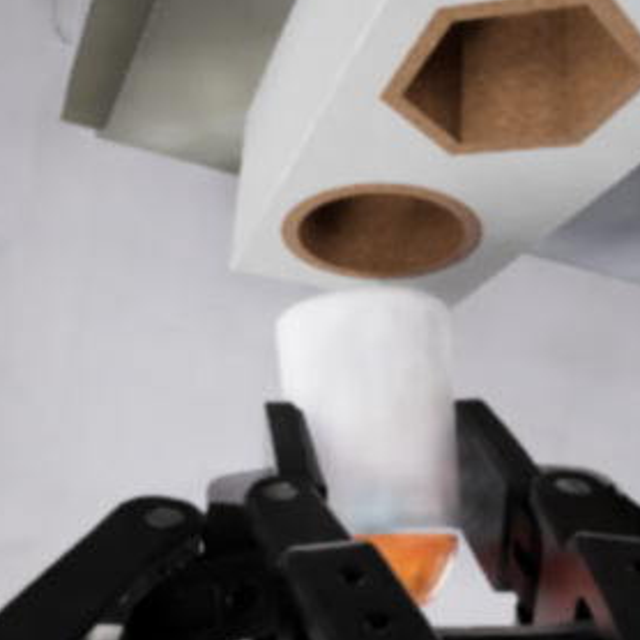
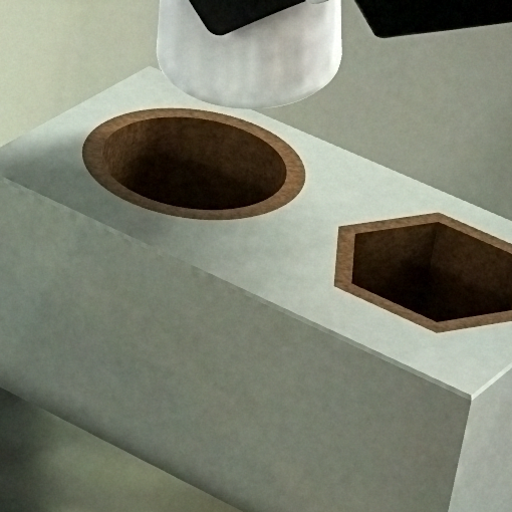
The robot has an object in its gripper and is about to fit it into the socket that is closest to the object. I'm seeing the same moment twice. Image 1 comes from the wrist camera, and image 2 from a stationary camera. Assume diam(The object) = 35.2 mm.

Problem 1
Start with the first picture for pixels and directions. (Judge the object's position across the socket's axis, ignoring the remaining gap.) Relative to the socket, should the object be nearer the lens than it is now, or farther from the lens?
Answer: Farther
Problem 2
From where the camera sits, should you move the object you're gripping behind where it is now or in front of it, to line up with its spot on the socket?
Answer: Behind
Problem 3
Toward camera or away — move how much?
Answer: 7.3 mm away from the camera.
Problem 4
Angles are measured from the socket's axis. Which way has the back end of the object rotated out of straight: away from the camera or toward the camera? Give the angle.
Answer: Away from the camera, 5°
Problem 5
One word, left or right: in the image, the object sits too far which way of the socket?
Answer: left
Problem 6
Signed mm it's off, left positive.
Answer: 3.1 mm
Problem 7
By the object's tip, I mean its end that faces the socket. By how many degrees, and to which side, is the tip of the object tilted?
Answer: 7° to the left
